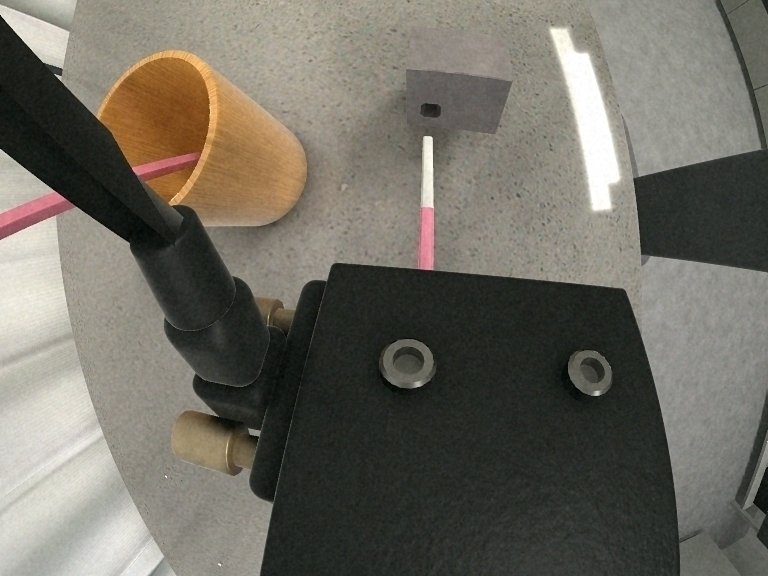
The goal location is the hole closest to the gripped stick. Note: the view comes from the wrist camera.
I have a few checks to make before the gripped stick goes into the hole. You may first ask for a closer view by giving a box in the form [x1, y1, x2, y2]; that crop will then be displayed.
[370, 40, 510, 180]
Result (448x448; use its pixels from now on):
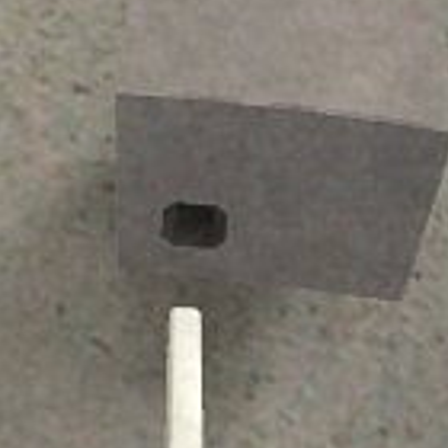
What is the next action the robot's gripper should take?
Tilt the gripped stick's rear end 4 degrees left, pivoting on its leading end. Move the gripped stick 5.6 mm to the far side. Then slide it straight in.
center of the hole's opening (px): (194, 225)
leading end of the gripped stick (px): (184, 313)
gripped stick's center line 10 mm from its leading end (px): (184, 365)
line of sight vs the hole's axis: 47 degrees
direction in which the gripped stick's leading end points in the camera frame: [0.06, -0.97, 0.24]
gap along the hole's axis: 24.1 mm
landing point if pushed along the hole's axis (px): (193, 203)
